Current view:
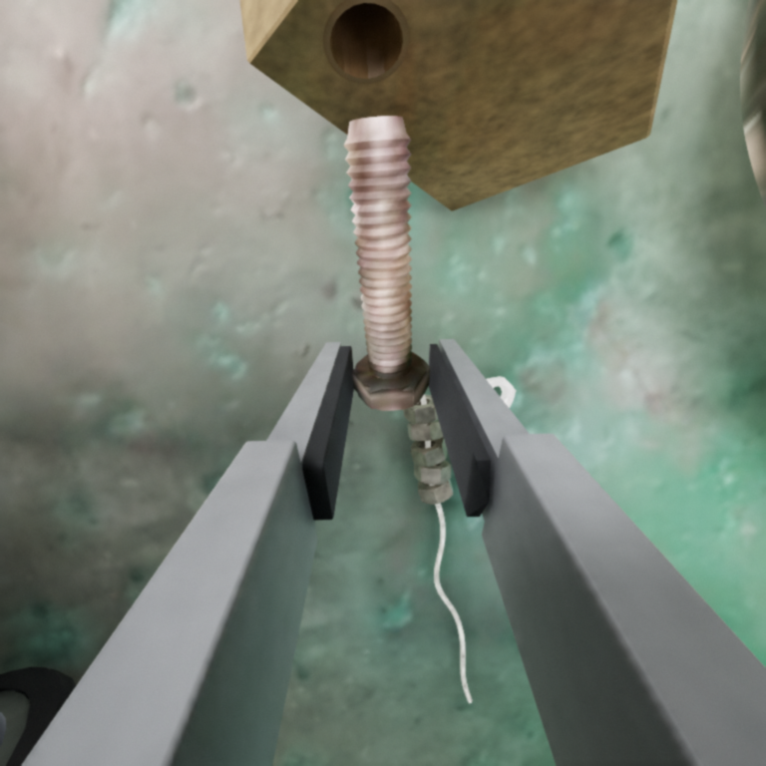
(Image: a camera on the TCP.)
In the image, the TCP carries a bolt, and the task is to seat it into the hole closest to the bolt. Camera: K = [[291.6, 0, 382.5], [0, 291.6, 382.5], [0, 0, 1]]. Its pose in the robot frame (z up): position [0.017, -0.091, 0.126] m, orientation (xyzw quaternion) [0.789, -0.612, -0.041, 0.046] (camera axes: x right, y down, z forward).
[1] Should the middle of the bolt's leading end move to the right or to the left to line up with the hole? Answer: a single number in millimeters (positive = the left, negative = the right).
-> +1
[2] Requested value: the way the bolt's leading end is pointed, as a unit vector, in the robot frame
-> [0.82, 0.27, 0.50]
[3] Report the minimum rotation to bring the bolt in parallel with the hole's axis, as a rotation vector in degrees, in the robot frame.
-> [-10, 28, 1]
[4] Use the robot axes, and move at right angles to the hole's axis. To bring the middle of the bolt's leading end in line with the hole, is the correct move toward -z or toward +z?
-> -z
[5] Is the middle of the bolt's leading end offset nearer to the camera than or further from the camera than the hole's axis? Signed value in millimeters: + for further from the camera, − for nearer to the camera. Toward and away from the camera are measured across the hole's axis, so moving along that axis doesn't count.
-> -3
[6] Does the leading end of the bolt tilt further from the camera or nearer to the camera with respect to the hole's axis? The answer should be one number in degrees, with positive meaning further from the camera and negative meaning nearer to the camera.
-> -29.8
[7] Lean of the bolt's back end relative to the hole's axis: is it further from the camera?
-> yes
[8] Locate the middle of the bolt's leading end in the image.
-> [375, 120]
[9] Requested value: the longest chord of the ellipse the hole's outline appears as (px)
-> 76 px
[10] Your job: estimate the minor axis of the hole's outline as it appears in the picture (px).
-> 72 px
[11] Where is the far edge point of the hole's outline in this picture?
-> [369, 78]
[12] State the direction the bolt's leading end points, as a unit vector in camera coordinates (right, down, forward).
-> [-0.06, -0.80, -0.60]
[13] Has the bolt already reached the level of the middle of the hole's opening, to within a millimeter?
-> no
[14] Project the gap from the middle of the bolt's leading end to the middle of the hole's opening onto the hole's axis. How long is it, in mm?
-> 14 mm
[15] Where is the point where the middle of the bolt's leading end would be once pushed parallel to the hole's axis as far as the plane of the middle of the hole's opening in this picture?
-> [368, 22]
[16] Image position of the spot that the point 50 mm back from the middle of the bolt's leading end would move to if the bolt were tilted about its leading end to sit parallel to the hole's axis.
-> [398, 411]
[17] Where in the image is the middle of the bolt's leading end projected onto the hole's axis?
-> [373, 135]
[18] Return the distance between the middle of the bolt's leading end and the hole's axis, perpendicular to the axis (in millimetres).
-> 4 mm
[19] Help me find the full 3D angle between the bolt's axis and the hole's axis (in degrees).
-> 29.8°
